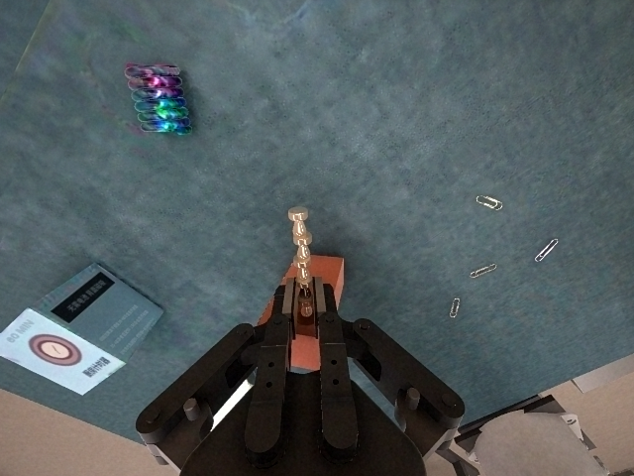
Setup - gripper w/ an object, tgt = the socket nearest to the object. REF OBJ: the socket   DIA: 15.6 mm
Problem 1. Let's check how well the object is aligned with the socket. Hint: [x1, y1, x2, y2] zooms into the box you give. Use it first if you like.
[260, 250, 360, 350]
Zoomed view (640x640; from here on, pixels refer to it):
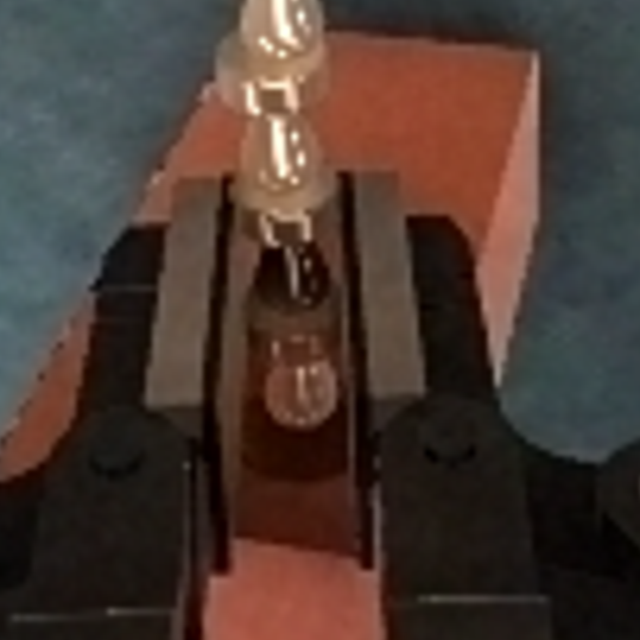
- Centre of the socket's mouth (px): (306, 428)
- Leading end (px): (302, 409)
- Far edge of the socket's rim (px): (303, 380)
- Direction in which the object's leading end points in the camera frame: [0.04, 0.88, 0.48]
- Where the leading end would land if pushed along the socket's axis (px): (302, 411)
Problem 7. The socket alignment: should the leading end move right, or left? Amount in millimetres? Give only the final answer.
0.3 mm right
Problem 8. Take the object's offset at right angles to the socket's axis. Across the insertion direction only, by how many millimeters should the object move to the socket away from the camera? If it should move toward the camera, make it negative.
-2.8 mm
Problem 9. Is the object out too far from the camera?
Yes
